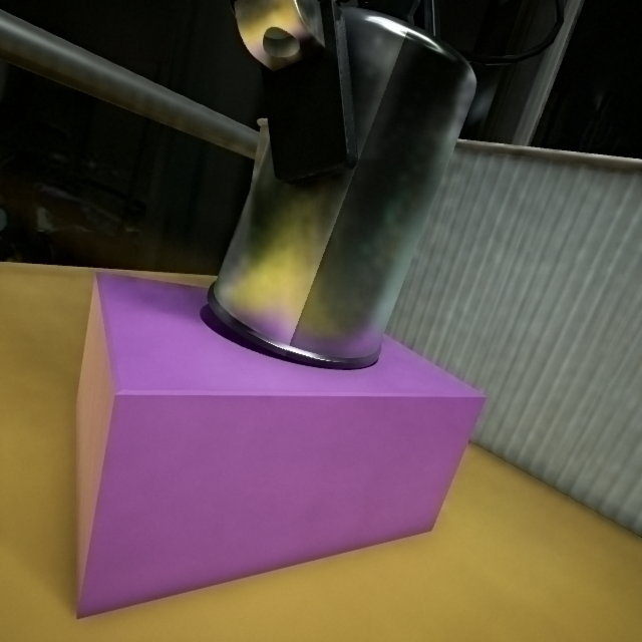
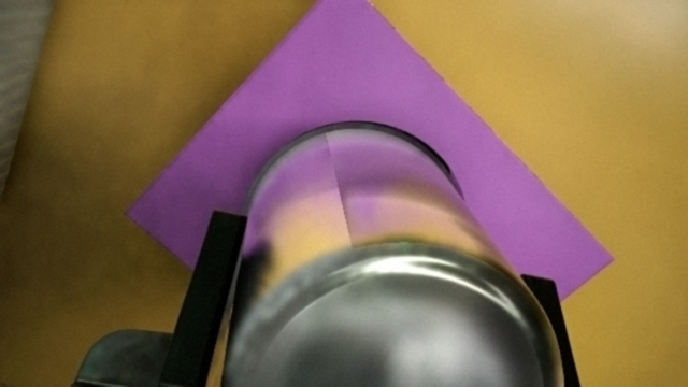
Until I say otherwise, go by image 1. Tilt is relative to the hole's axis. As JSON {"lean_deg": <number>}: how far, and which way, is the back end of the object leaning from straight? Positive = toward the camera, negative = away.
{"lean_deg": 6}
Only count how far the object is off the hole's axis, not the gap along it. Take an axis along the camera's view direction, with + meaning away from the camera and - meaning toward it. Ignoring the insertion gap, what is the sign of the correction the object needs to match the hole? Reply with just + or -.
-
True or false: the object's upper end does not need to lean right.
true
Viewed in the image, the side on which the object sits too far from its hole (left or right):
Right
